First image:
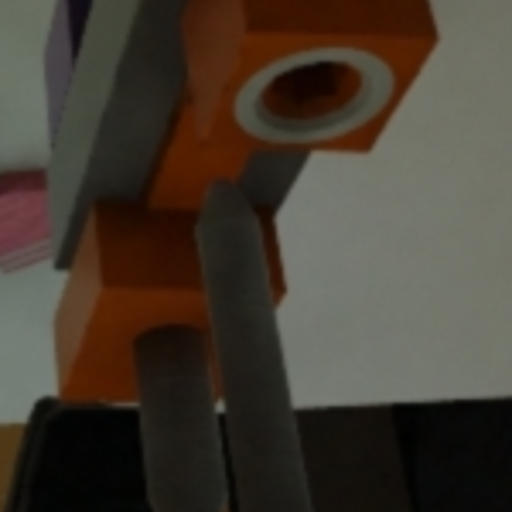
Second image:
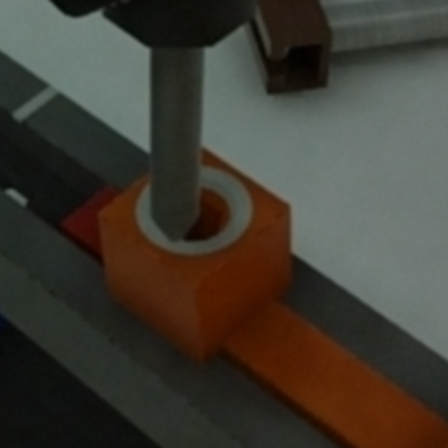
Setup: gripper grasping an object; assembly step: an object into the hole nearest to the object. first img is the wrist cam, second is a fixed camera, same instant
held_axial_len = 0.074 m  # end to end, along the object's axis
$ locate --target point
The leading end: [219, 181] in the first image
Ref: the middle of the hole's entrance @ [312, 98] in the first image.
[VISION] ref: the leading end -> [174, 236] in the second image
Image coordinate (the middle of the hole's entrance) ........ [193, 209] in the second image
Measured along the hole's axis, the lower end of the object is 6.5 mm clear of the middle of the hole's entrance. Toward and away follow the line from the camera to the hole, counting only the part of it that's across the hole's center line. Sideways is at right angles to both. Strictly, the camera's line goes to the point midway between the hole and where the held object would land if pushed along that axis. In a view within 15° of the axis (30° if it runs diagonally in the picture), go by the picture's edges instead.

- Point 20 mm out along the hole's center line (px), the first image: [347, 273]
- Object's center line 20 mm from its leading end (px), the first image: [251, 366]
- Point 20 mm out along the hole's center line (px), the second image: [186, 102]
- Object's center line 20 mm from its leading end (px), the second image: [176, 127]
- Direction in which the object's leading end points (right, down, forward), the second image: [0.07, 0.67, 0.74]
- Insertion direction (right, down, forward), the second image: [0.13, 0.68, 0.72]
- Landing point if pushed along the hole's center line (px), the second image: [176, 269]
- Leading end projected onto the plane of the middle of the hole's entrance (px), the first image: [211, 128]

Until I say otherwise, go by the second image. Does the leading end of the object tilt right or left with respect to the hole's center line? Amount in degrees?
Left, 4°

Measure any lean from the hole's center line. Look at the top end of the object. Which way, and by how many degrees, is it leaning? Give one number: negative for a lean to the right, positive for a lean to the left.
-4°

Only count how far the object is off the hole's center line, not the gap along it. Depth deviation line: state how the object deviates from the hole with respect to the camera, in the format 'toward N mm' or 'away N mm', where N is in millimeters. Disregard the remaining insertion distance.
toward 9.7 mm

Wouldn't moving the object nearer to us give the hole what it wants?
No

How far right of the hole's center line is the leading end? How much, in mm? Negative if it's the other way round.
-2.7

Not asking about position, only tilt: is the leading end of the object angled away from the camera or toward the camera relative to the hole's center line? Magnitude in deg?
Away, 1°

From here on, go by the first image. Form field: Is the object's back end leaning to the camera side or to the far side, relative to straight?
The back end leans 4° to the far side.
